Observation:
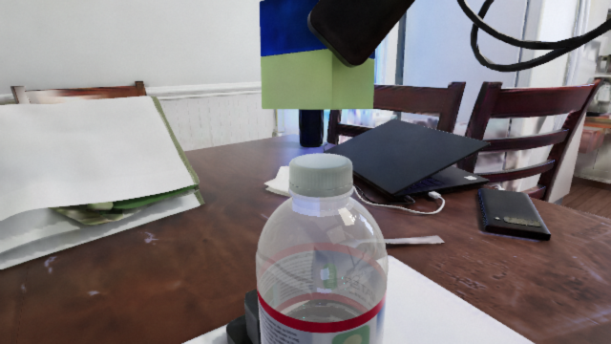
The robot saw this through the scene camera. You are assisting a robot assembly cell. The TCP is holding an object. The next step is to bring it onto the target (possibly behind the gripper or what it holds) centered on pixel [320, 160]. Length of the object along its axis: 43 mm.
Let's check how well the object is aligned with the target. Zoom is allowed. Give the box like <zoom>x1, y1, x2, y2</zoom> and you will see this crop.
<zoom>230, 30, 440, 240</zoom>
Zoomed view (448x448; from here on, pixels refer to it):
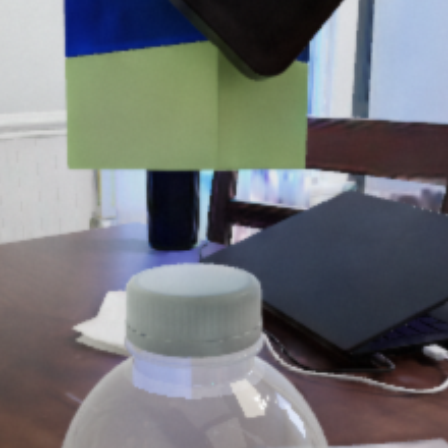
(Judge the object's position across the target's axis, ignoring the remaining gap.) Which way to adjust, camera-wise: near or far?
Far.
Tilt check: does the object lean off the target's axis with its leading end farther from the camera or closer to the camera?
Closer
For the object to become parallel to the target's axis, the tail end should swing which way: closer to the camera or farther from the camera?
Closer
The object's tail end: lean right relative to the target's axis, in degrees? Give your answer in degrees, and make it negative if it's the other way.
0.9
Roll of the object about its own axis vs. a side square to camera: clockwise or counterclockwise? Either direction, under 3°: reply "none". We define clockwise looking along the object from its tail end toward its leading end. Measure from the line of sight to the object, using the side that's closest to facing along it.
Clockwise
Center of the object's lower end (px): (189, 169)
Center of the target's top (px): (193, 278)
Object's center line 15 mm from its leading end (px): (189, 85)
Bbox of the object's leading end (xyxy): [66, 169, 305, 170]
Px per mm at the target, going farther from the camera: 1.3
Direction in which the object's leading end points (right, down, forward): [0.00, 0.98, 0.19]
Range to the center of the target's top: 14.5 cm
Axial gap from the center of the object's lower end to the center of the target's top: 23.2 mm
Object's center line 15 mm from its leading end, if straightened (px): (188, 84)
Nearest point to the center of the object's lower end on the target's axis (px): (192, 164)
